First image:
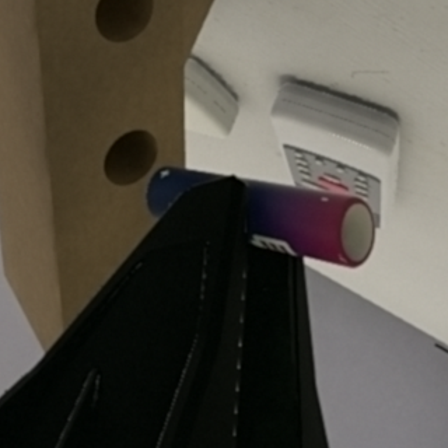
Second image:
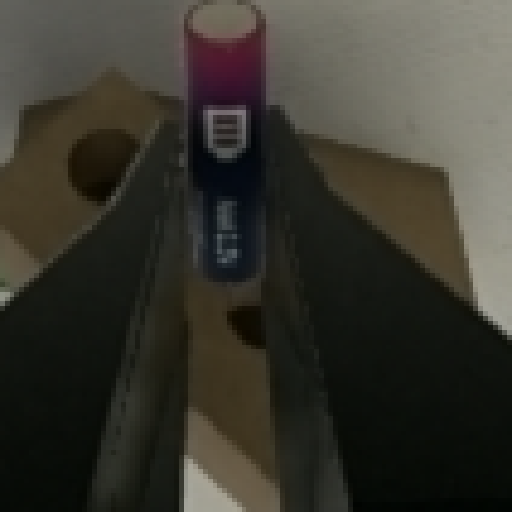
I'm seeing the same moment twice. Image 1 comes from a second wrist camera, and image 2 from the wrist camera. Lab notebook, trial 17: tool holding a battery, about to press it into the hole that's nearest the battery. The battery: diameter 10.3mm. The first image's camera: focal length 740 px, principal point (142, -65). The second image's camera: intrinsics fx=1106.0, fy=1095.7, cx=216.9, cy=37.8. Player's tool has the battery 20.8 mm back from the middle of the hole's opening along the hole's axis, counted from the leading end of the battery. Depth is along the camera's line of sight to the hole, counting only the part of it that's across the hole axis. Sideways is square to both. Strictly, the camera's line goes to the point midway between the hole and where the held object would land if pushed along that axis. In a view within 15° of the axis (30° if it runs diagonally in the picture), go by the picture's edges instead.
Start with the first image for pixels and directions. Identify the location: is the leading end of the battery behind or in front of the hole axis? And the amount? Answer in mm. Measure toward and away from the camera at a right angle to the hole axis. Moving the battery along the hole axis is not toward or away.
7.8 mm in front
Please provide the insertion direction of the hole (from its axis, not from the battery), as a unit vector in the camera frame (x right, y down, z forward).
[-0.49, -0.26, 0.83]
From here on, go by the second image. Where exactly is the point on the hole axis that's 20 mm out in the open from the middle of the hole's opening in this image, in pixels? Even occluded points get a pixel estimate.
(283, 273)
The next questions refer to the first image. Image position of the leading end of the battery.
(160, 192)
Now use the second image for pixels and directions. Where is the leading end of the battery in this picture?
(230, 265)
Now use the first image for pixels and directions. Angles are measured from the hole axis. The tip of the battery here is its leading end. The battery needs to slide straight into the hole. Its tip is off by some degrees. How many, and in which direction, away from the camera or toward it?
10 degrees, away from the camera.
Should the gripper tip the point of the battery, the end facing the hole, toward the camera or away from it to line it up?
Toward the camera
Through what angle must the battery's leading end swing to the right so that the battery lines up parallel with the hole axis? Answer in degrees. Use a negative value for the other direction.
23
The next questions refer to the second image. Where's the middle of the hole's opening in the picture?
(267, 307)
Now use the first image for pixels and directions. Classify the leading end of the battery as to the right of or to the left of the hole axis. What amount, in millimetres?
0.4 mm left
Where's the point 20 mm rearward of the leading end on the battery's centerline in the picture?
(236, 207)
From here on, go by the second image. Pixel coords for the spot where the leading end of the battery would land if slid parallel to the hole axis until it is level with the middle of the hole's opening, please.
(219, 301)
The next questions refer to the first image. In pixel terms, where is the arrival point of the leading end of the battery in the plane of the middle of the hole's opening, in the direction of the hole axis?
(111, 139)
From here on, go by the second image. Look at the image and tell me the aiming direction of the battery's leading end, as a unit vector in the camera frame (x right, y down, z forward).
[0.02, 0.79, 0.62]
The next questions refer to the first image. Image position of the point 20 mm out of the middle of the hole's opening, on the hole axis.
(178, 208)
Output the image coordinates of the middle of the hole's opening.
(131, 157)
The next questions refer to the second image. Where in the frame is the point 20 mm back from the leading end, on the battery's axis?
(227, 165)
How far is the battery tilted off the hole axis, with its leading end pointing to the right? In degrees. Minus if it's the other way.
14
